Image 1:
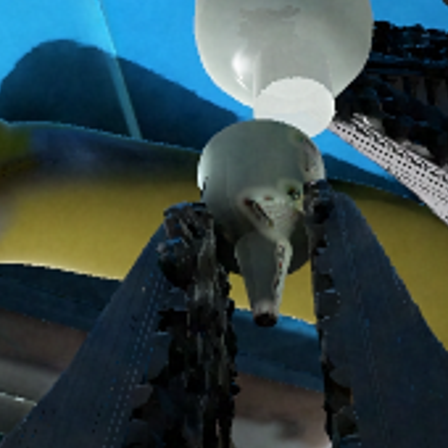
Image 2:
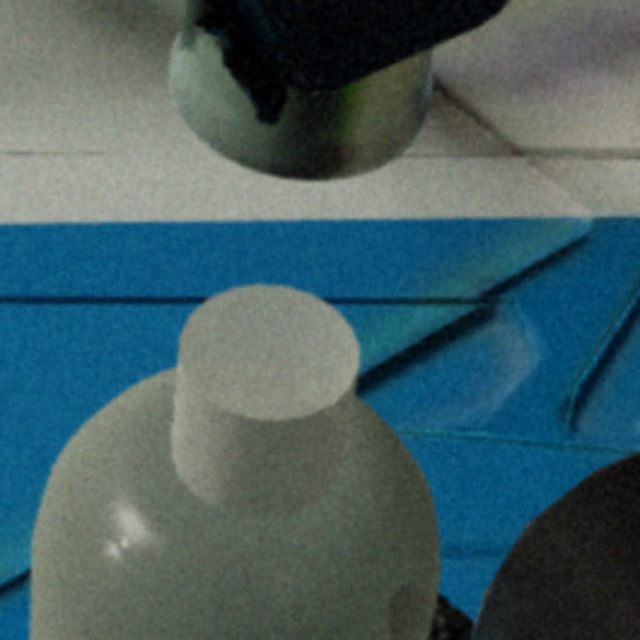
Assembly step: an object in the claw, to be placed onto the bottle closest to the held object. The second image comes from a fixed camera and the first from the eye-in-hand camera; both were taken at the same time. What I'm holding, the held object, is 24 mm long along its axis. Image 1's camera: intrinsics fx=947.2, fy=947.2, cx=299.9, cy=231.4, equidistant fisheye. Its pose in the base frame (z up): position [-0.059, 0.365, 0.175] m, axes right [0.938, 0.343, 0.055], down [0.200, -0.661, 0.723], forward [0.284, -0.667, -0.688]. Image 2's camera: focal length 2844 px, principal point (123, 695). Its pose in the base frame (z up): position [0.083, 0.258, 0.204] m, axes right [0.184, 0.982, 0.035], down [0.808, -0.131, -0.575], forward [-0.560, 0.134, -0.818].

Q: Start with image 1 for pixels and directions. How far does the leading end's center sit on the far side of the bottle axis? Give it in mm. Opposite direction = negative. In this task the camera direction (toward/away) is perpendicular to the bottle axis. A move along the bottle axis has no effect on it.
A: -3.7

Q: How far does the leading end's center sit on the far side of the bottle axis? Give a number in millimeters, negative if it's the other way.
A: -3.7

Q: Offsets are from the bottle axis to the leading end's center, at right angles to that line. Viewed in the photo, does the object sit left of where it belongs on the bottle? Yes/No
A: Yes

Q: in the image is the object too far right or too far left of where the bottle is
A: too far left

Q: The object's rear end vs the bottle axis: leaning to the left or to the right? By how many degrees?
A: Left, 1°

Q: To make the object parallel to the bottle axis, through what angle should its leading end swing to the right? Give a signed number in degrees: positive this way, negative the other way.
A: -1

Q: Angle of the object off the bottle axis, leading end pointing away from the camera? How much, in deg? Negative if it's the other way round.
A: 4

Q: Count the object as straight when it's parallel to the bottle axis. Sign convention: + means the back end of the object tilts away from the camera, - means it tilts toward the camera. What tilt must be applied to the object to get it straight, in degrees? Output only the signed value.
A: +4
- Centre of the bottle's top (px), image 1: (294, 110)
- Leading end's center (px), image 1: (261, 169)
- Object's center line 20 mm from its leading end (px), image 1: (263, 292)
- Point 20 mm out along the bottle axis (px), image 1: (303, 217)
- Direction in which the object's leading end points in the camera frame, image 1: [-0.04, -0.68, 0.73]
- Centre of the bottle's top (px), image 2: (269, 350)
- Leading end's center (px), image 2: (298, 92)
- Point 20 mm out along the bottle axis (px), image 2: (298, 100)
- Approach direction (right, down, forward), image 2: [-0.03, 0.57, 0.82]
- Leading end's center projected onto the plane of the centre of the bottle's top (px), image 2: (277, 279)
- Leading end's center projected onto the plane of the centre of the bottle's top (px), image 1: (258, 90)

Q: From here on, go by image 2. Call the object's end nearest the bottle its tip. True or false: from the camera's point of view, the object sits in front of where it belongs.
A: False
